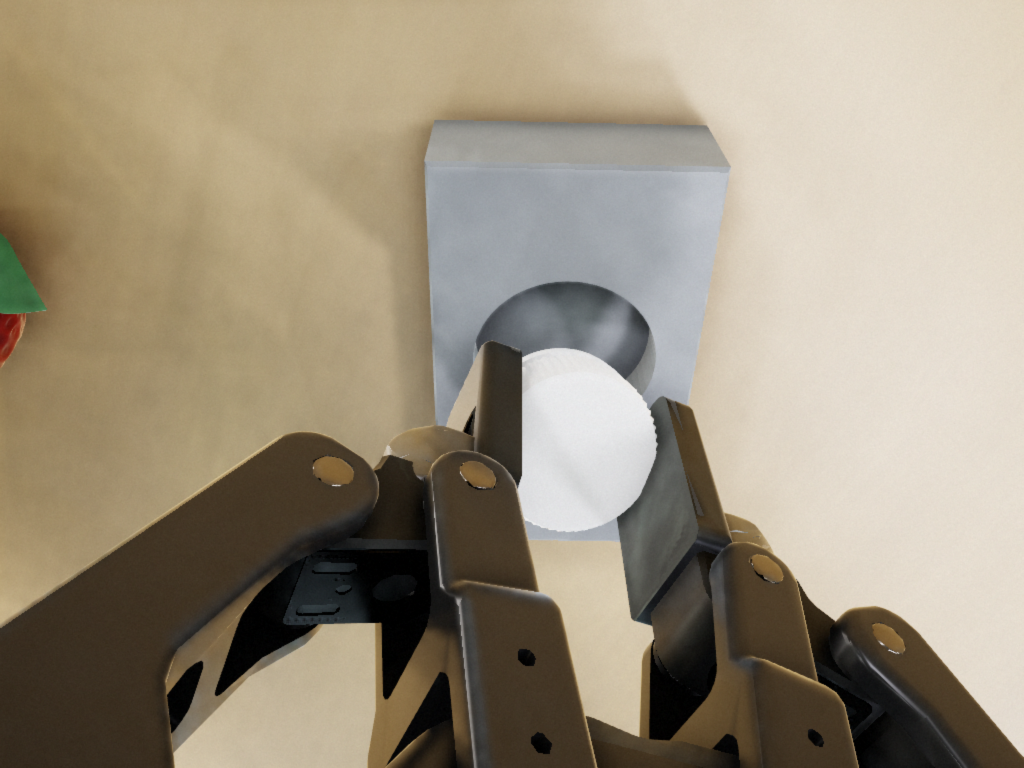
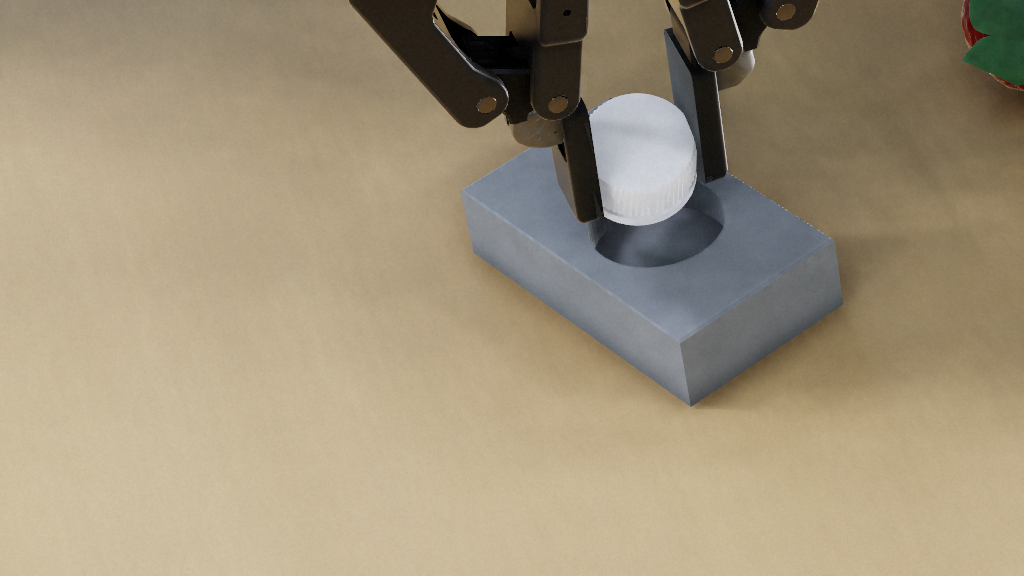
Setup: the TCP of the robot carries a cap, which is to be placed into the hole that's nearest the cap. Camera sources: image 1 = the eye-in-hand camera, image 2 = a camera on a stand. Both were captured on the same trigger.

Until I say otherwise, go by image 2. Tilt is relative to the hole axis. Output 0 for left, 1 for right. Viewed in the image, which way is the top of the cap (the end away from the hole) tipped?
1
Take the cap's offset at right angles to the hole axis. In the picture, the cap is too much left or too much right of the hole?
Too much left
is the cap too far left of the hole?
yes
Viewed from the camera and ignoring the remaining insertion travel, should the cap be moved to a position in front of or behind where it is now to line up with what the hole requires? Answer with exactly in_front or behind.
in_front
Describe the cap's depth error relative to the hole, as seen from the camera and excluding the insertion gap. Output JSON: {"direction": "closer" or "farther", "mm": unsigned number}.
{"direction": "farther", "mm": 7}
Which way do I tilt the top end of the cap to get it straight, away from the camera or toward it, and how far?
Away from the camera, 24 degrees
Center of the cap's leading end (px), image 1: [556, 427]
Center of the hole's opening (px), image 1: [564, 362]
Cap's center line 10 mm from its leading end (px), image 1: [567, 442]
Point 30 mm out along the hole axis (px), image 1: [572, 460]
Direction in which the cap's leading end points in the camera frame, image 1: [-0.15, -0.21, 0.97]
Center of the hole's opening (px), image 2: [656, 221]
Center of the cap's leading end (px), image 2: [636, 172]
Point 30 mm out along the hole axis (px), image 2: [640, 132]
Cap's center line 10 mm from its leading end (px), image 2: [637, 154]
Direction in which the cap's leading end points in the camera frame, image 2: [0.01, 0.44, 0.90]
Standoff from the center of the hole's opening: 12 mm
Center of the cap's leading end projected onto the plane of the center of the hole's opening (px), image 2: [642, 207]
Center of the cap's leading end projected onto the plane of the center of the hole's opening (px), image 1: [554, 391]
